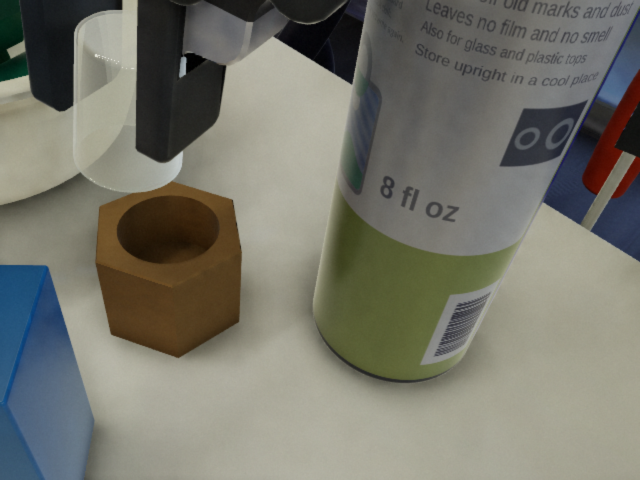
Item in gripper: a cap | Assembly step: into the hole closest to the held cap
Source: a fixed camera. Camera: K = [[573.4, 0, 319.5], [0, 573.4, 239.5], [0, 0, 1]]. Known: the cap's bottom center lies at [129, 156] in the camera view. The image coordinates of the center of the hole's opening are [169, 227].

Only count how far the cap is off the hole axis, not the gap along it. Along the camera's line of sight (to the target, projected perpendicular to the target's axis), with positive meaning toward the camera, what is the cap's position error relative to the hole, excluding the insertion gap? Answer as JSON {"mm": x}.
{"mm": 3.1}

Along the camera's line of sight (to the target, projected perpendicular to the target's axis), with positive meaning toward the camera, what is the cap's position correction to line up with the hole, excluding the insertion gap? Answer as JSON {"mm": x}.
{"mm": -3.1}

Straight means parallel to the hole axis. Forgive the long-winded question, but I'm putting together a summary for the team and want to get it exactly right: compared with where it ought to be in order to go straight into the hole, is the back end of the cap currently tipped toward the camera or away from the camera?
Toward

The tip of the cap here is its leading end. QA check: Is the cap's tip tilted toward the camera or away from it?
The tip is tilted 6° away from the camera.

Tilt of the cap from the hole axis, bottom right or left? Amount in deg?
left, 7°

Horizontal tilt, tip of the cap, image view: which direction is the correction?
Right

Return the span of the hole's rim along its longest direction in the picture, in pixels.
103 px

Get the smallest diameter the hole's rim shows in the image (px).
68 px

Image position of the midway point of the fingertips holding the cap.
[130, 108]

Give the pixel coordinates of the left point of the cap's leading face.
[73, 154]

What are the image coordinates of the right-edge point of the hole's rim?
[219, 222]

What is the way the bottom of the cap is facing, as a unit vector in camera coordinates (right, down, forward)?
[-0.26, 0.65, 0.71]

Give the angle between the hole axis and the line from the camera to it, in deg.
47°

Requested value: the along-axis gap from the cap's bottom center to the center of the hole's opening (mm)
27.0 mm
